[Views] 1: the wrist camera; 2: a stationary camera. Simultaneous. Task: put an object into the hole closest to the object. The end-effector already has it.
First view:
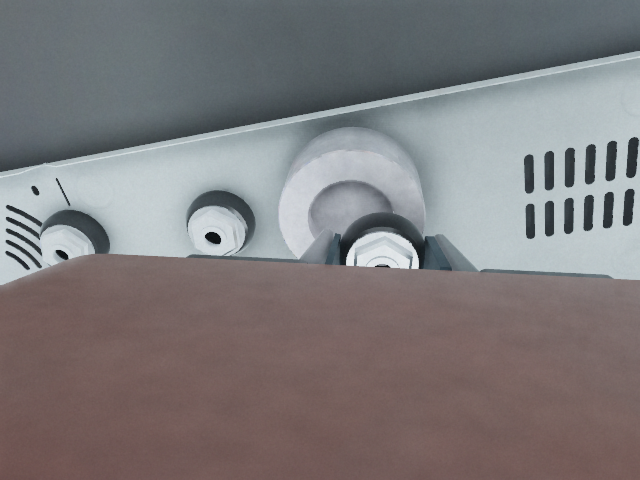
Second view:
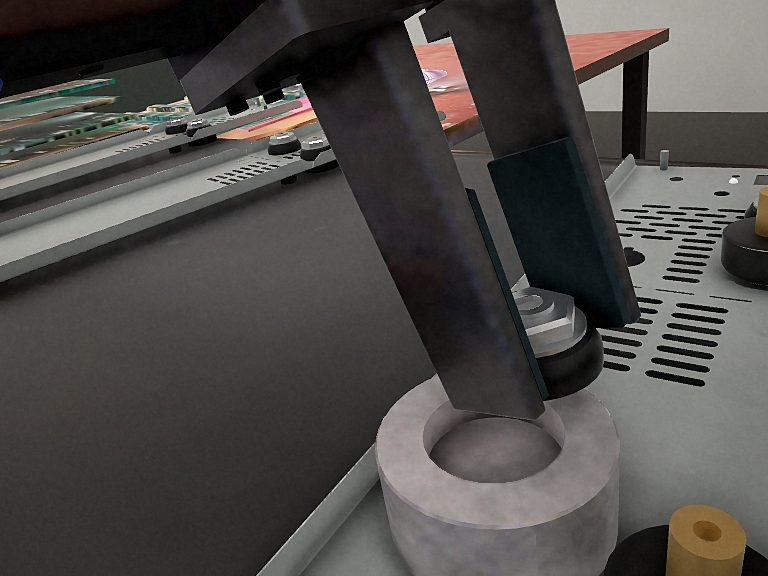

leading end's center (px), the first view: [382, 251]
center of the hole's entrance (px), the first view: [350, 220]
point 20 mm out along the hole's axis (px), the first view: [349, 247]
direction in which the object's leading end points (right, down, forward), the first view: [0.10, -0.45, 0.89]
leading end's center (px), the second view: [533, 361]
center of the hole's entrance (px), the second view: [492, 431]
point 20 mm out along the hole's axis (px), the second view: [485, 358]
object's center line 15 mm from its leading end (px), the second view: [526, 302]
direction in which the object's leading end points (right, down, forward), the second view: [0.21, 0.89, 0.41]
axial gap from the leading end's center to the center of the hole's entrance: 14 mm
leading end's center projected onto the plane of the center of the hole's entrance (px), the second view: [536, 412]
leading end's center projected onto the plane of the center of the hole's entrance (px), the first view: [381, 231]
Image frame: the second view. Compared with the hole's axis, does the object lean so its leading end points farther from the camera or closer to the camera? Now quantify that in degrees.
closer, 1 degree
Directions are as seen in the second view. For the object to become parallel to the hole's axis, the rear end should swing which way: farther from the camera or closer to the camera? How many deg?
closer, 1 degree
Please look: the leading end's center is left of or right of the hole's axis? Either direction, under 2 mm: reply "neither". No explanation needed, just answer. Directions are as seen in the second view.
right
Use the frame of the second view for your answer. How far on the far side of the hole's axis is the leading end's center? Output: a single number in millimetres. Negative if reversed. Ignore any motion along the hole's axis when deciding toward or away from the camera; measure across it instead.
6
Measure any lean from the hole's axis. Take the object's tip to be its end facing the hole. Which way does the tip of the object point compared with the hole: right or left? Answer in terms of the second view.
Right
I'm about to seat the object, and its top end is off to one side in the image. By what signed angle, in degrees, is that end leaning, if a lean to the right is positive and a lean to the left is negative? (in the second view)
-3°
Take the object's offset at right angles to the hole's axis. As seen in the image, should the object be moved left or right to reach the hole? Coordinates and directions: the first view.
Left
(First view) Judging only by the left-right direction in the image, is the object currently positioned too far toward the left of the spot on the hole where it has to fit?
No
